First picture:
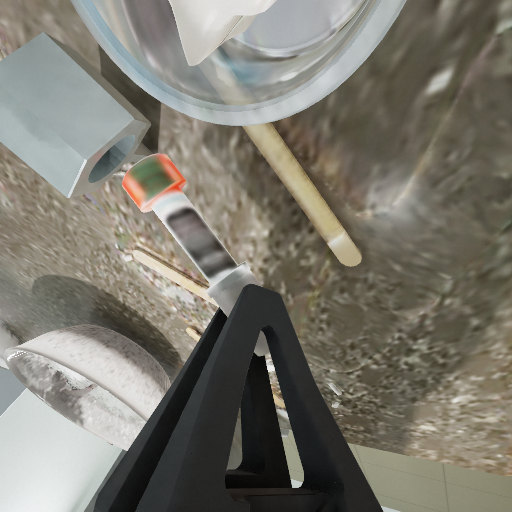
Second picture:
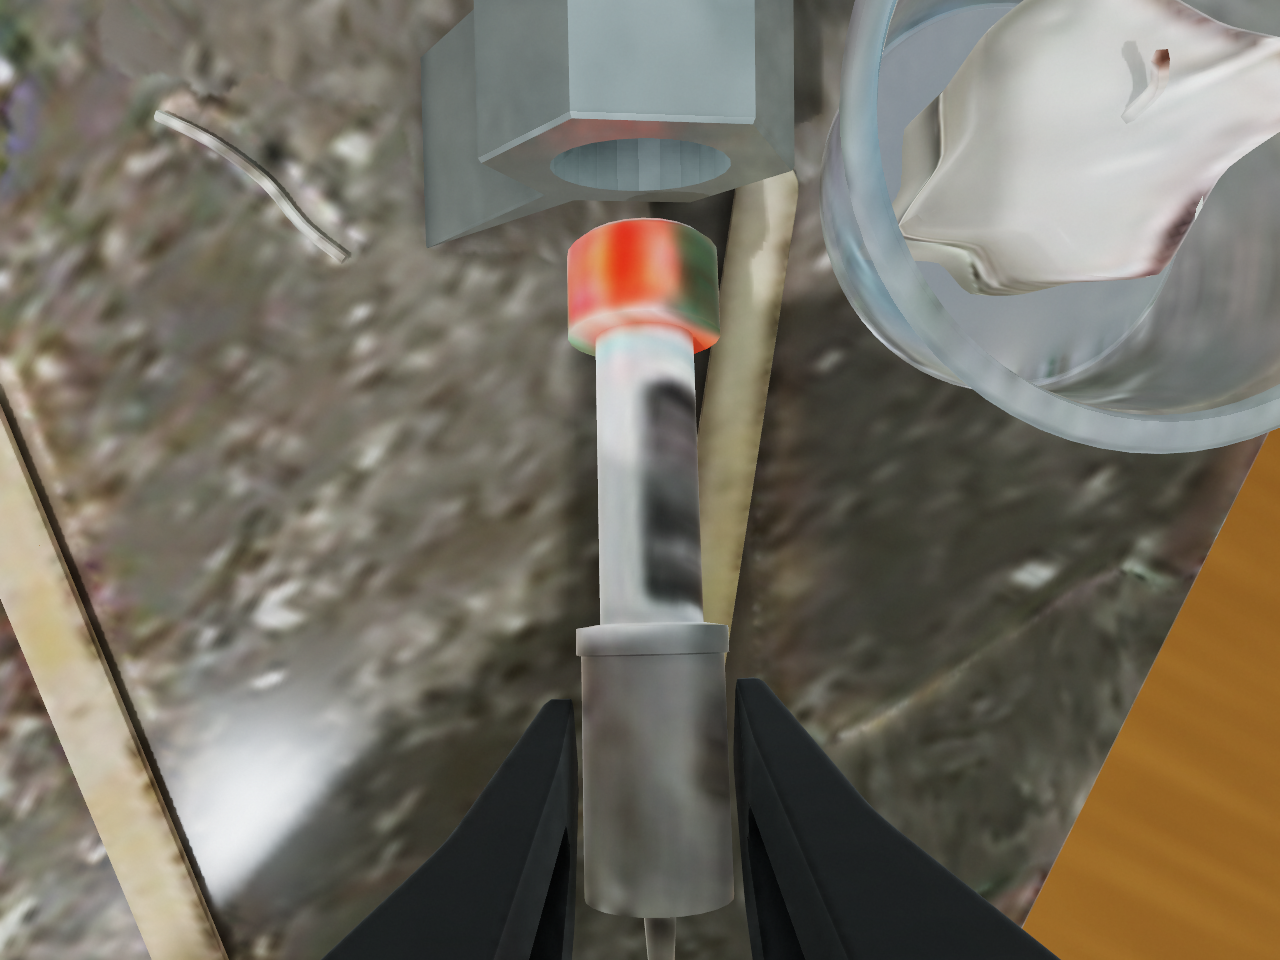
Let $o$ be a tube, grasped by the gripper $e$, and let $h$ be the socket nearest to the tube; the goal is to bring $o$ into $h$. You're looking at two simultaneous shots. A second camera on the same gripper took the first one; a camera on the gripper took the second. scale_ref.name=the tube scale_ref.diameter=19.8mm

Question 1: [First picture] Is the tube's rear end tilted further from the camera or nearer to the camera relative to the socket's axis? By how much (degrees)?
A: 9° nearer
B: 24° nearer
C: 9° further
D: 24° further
A
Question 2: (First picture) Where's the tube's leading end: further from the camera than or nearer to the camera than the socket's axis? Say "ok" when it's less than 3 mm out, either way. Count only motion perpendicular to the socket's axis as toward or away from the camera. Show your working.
The first picture: leading end at (143, 168), socket at (112, 159)
The second picture: leading end at (641, 247), socket at (640, 167)
Let g be the gap along the axis, d the offset away from the first picture's camera, and s the offset downward in the first picture
s ≈ -5.0 mm
In the first picture it looks 9.4 mm out along the axis: 0.97 g + 0.24 d = 9.4
In the second picture it looks 0.0 mm across the axis (right is positive): -0.8 d - 0.6 s = 0.0
Solving: g = 8.8 mm, d = 3.8 mm
Final answer: Further
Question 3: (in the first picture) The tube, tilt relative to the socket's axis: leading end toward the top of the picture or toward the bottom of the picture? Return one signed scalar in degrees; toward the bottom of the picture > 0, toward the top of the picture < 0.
-10
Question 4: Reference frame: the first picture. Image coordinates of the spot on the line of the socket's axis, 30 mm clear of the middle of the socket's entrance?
(177, 218)
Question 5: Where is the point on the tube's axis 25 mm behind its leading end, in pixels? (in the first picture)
(184, 222)
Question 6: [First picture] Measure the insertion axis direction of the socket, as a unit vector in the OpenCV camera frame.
[-0.71, -0.66, -0.22]
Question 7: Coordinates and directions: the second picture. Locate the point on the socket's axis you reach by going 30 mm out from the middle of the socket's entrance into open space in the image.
(644, 405)
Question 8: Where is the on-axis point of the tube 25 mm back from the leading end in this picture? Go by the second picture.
(646, 429)
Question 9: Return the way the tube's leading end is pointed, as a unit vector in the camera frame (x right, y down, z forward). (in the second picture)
[-0.03, -0.98, 0.18]
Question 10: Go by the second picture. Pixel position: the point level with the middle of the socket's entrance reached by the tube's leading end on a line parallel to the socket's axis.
(640, 180)
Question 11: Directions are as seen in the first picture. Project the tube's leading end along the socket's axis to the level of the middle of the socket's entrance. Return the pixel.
(124, 151)
